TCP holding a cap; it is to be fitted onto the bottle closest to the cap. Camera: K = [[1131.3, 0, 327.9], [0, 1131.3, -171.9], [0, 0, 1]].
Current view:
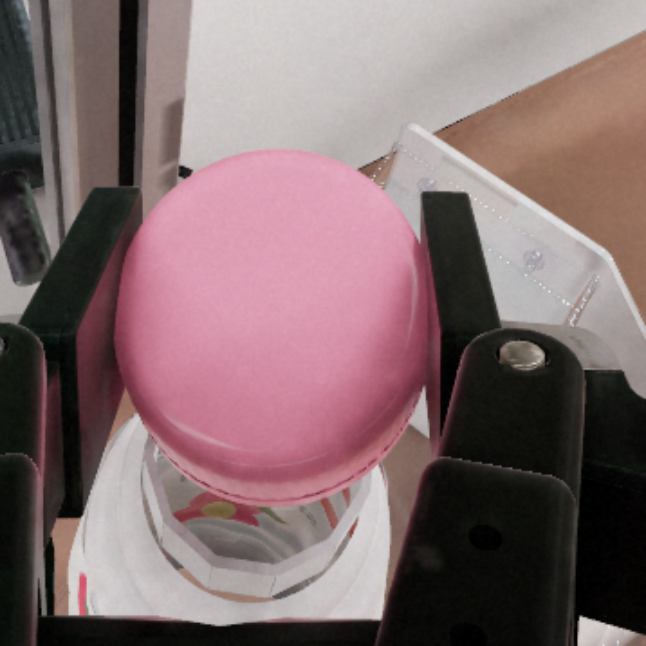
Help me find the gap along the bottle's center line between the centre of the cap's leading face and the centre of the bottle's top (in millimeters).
29
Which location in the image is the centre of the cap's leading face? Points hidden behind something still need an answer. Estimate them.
[278, 334]
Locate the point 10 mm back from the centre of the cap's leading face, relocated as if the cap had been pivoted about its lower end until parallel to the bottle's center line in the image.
[285, 303]
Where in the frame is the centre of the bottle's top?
[261, 441]
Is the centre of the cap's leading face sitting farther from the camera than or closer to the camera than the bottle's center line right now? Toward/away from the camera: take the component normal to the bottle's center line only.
farther
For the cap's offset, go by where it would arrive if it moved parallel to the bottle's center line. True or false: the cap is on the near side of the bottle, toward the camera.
False
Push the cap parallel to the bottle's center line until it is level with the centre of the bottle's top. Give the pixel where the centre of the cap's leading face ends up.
[260, 409]
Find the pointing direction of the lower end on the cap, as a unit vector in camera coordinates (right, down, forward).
[0.01, 0.64, 0.77]
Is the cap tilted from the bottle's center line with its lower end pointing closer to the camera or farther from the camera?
farther
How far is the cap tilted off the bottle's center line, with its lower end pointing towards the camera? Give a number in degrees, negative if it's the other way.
-7
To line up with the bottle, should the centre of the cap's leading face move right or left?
right
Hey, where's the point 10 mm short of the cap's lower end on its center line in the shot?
[274, 310]
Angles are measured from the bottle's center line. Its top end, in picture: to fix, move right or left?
right
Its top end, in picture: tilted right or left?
left
